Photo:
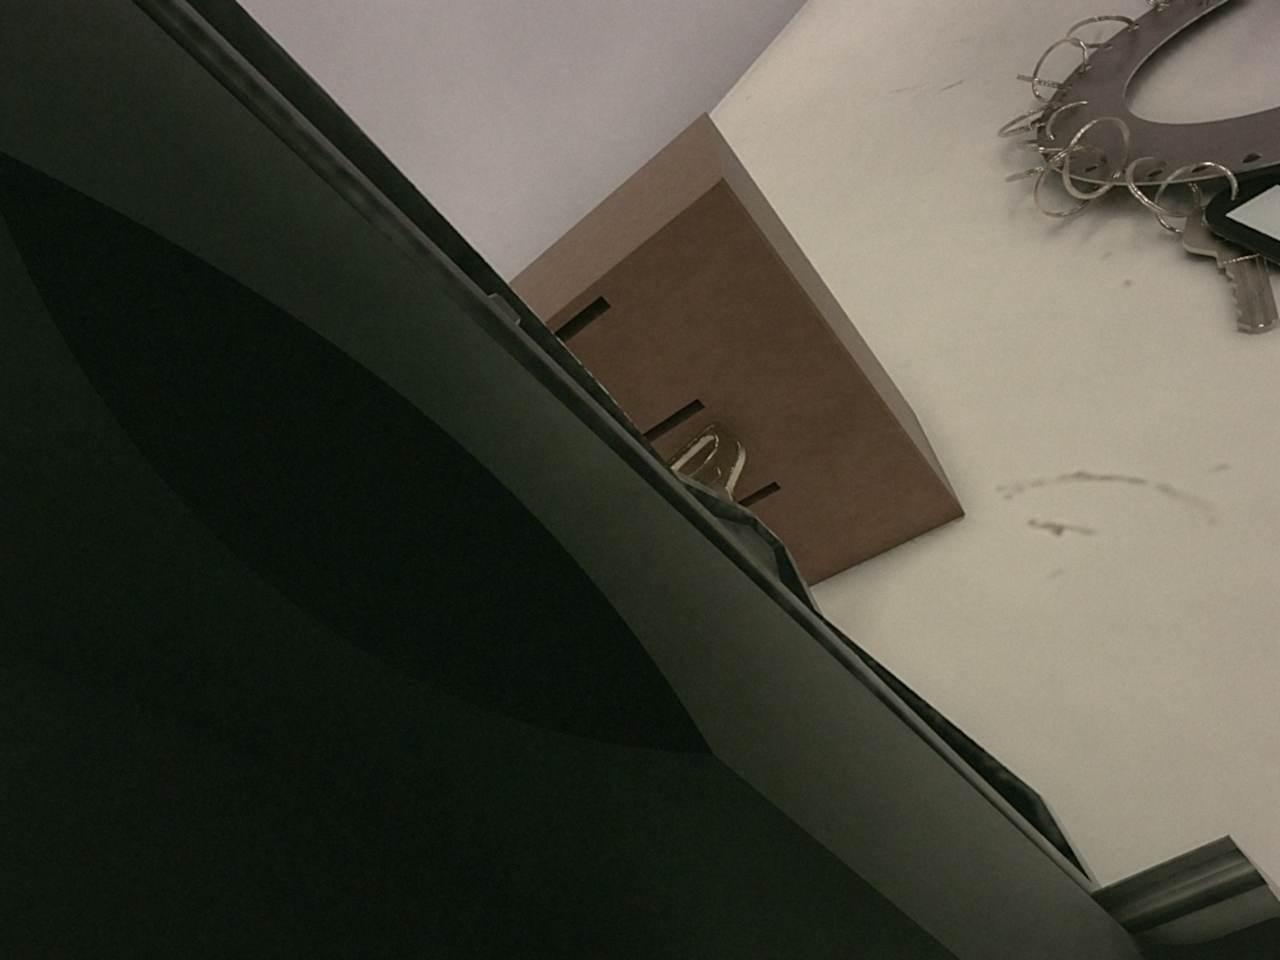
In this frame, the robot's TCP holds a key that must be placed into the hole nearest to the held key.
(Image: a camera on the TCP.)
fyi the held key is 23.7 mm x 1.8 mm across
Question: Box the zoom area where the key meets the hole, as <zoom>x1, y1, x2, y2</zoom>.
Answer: <zoom>520, 310, 740, 530</zoom>
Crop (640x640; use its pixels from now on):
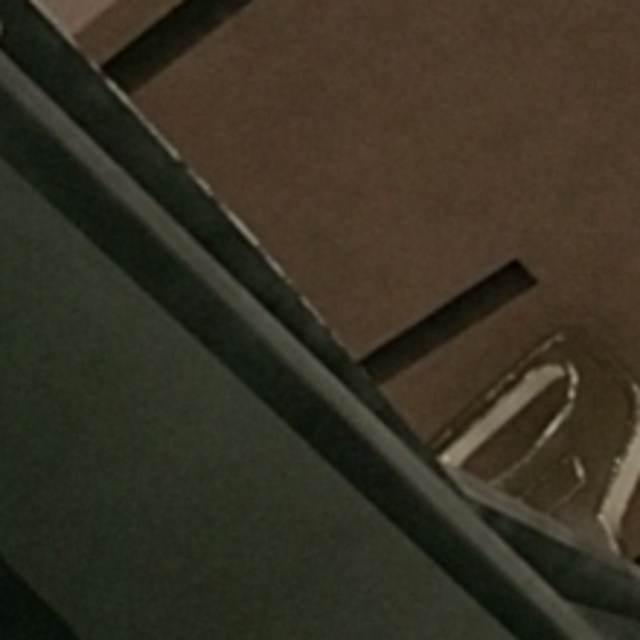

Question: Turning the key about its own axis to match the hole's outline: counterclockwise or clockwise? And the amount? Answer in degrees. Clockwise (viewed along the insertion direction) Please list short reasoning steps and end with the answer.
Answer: Across its leading end, its midline runs from (413, 463) to (574, 318)
Matched to the hole, that would run from (406, 458) to (581, 324)
So it's rolled about 6° counterclockwise
=> clockwise, 6°

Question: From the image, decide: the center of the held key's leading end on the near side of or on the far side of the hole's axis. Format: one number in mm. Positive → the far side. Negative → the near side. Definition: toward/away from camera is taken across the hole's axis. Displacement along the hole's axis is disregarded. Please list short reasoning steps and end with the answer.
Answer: Leading end at (492, 392), hole at (409, 346)
Gap along the axis ≈ 9.2 mm
Pushed straight in, it lands at (486, 325)
Its miss has a component of 17.2 px to the near side
Scale that way ≈ 9.32 px/mm
Offset = 17.2 / 9.32 = 1.8 mm
=> -1.8

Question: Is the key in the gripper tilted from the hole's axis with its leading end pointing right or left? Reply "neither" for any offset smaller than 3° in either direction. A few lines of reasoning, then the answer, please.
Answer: Leading end at (492, 392)
10 mm back along its center line: (522, 470)
If it were straight, that would be at (498, 472)
The difference has a component of 24.0 px right
At about 12.84 px/mm, that's 24.0 / 12.84 = 1.9 mm
Its back end leans asin(1.9 / 10) = 11° that way, so its leading end points left
=> left

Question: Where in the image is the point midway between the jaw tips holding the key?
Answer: (502, 634)

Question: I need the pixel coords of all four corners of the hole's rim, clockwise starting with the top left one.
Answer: (286, 407), (516, 257), (540, 282), (310, 430)

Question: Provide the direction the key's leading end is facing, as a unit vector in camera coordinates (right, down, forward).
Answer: [-0.18, -0.65, 0.74]
